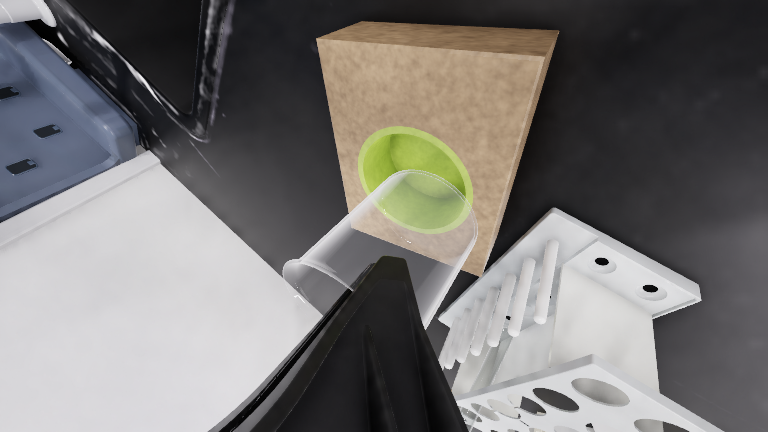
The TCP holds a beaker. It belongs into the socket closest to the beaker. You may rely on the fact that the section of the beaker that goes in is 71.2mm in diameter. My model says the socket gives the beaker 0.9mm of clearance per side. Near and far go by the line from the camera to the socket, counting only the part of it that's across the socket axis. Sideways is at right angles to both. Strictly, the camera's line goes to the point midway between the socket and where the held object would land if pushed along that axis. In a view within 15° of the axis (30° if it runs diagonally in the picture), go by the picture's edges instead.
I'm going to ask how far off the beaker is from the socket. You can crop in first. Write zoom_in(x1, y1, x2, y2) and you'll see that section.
zoom_in(310, 70, 540, 300)
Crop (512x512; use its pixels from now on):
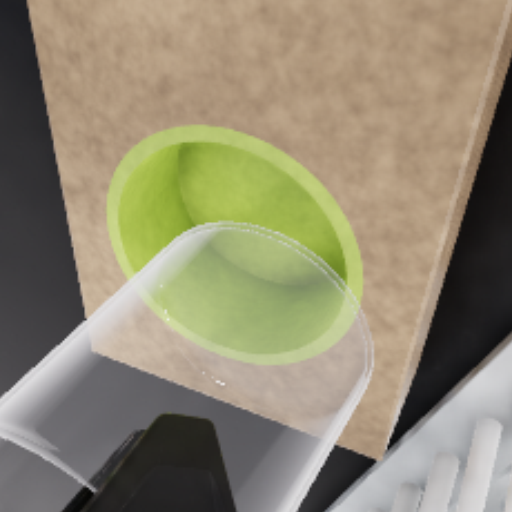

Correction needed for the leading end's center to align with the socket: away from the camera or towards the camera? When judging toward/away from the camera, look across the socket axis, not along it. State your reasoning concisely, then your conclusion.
Leading end at (259, 323), socket at (223, 258)
Gap along the axis ≈ 3.9 mm
Pushed straight in, it lands at (264, 315)
Its miss has a component of 22.5 px away from the camera
Scale that way ≈ 2.39 px/mm
Offset = 22.5 / 2.39 = 9.4 mm
=> Towards

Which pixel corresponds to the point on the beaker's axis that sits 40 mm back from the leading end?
(189, 411)

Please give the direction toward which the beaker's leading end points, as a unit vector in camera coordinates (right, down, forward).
[0.55, -0.58, 0.60]

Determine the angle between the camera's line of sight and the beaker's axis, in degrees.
47°

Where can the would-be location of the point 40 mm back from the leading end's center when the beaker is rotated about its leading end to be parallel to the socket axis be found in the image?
(198, 417)
